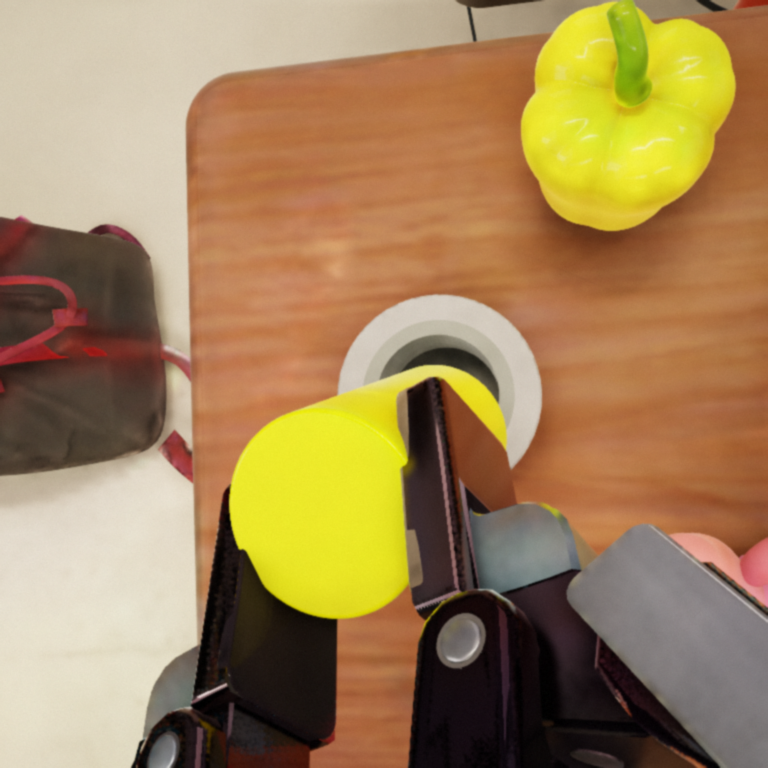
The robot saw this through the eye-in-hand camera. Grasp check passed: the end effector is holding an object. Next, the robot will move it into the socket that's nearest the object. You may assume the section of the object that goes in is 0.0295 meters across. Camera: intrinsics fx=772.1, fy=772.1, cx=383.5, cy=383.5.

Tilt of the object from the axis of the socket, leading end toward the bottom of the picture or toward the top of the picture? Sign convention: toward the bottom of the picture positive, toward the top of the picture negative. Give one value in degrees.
-11.5
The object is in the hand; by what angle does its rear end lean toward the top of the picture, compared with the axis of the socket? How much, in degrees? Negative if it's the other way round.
-11.5
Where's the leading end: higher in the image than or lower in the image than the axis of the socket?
lower
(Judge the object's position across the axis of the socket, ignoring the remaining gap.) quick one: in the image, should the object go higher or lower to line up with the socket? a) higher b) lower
a
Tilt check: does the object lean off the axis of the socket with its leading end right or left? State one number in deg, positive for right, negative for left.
+10.3
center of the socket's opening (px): x=437, y=395
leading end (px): x=436, y=435
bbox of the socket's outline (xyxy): [376, 334, 499, 456]
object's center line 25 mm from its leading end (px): x=398, y=461
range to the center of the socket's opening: 19.3 cm
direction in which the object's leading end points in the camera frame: [0.33, -0.12, 0.94]
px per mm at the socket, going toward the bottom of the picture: 4.0
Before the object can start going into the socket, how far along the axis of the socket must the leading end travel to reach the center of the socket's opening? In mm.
Hard to tell from nearly end-on: roughly 24 to 45 mm. A side view would settle it.
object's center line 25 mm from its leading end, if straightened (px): x=422, y=433
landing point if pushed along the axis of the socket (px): x=448, y=437
